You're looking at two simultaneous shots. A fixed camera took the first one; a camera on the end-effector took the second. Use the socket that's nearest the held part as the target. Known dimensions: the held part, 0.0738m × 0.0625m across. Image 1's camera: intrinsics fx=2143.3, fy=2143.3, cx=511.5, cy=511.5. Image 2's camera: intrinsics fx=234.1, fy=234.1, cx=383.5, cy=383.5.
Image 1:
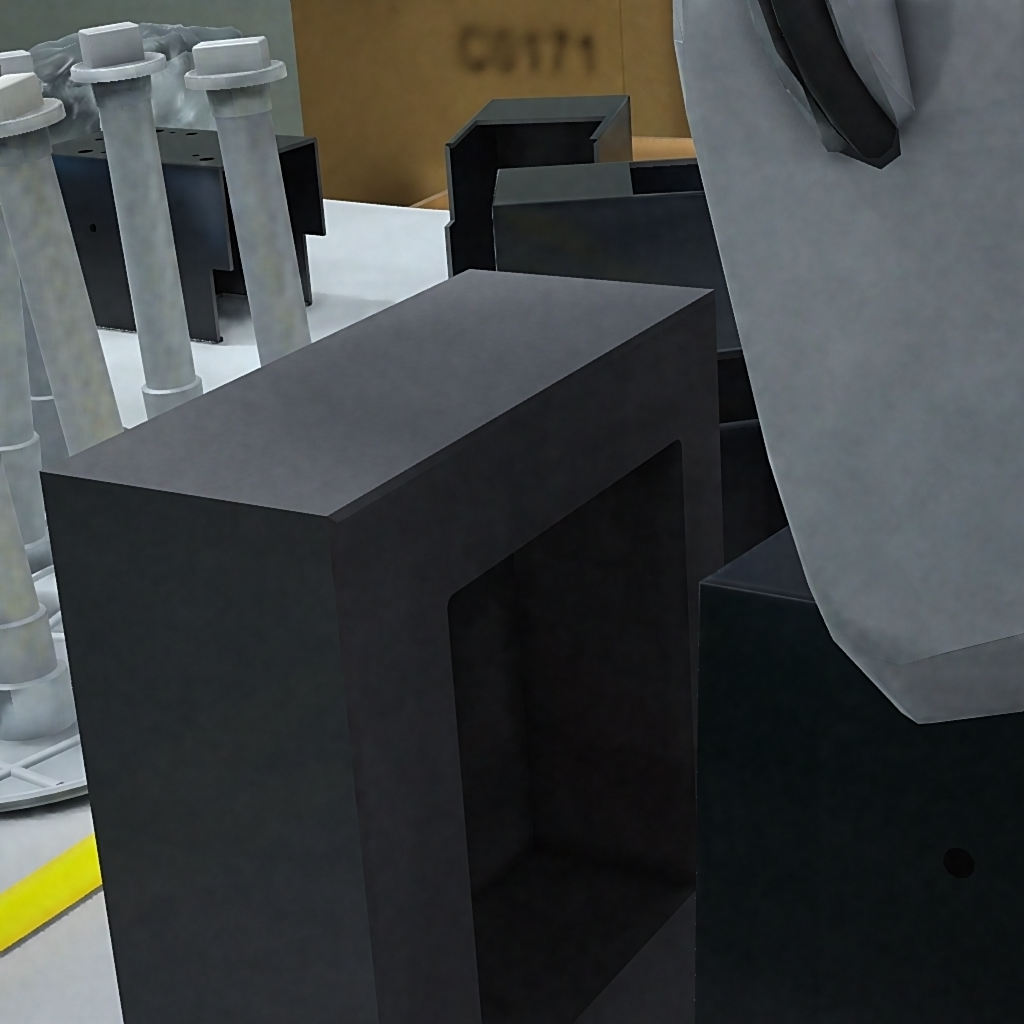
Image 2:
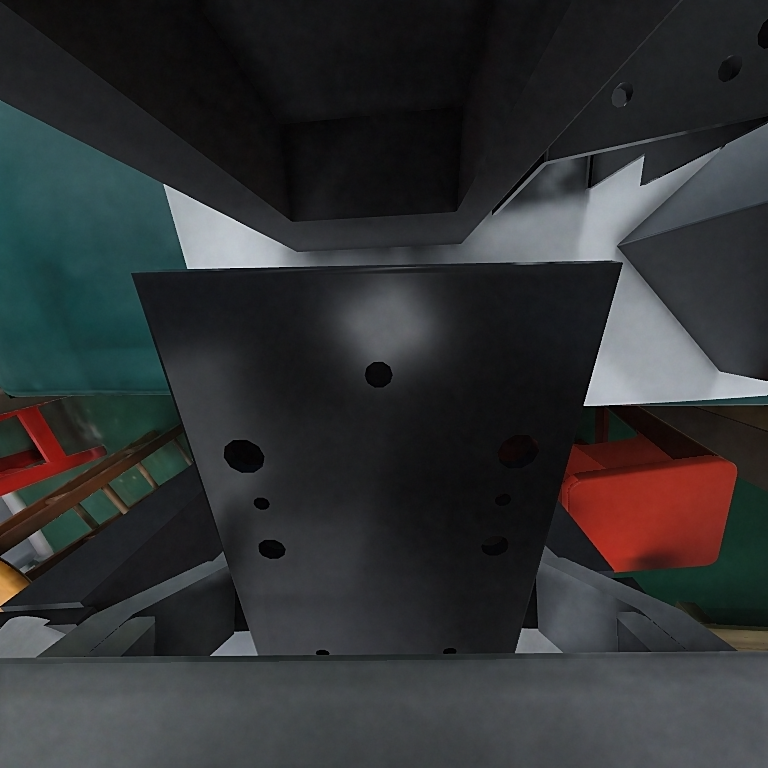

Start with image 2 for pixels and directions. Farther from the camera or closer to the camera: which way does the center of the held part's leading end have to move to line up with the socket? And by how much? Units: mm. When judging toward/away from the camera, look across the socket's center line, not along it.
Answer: 3 mm farther
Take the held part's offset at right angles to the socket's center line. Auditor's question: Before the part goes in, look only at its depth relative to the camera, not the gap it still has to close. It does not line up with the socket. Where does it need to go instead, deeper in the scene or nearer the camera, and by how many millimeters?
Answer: Deeper in the scene, 3 mm
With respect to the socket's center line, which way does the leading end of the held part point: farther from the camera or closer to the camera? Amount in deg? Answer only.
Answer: 0.5 degrees closer
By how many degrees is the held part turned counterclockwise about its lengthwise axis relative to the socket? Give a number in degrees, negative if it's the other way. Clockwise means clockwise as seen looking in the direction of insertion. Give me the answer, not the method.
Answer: -4.8
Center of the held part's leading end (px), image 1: (792,766)
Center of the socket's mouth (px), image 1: (589,761)
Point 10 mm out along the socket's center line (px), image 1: (650,774)
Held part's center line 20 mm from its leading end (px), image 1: (929,795)
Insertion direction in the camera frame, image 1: [-0.86, -0.13, 0.50]
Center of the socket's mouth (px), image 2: (350,159)
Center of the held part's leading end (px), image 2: (379,286)
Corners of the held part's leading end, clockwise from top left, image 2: (122,268), (630,258), (455,291), (307,294)
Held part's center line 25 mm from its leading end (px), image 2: (381,374)
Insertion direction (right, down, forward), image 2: [-0.03, -0.95, -0.31]
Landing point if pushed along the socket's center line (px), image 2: (376,152)
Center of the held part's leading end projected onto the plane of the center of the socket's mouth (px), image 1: (609,729)
